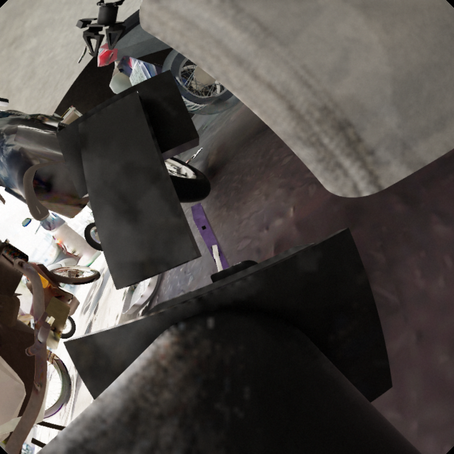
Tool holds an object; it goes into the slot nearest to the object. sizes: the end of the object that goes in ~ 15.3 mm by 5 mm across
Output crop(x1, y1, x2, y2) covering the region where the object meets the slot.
crop(150, 210, 250, 310)
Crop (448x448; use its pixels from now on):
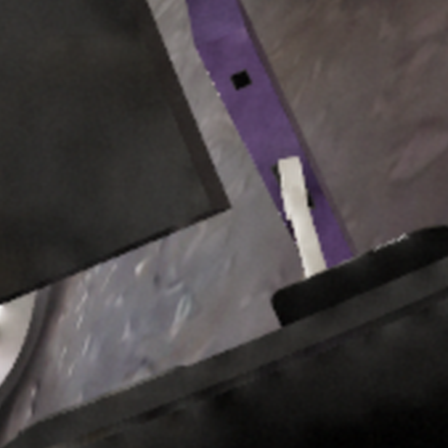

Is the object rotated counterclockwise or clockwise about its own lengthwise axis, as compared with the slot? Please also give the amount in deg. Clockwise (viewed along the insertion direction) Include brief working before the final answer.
Across its leading end, its midline runs from (279, 177) to (299, 173)
Matched to the slot, that would run from (280, 179) to (298, 171)
So it's rolled about 16° clockwise
So: 16° clockwise

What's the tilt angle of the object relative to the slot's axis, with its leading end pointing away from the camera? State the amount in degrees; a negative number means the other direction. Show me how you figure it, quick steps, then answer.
If it were straight, the object would be seen about 34° from end-on
It's seen about 26° from end-on
Its back end leans 34 - 26 = 8° towards the camera, so its leading end points away from the camera
So: 8

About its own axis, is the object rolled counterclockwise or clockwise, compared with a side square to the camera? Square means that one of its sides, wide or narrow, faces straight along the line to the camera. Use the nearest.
clockwise

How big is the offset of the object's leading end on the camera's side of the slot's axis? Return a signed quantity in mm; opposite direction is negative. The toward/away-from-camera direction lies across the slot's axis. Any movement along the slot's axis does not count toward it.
4.5
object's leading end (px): (289, 175)
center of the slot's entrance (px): (293, 187)
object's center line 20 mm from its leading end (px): (299, 211)
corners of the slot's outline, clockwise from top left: (271, 168), (292, 159), (314, 205), (294, 213)
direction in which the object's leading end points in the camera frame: [-0.17, -0.33, 0.93]
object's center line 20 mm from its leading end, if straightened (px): (304, 220)
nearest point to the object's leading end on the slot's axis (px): (294, 189)
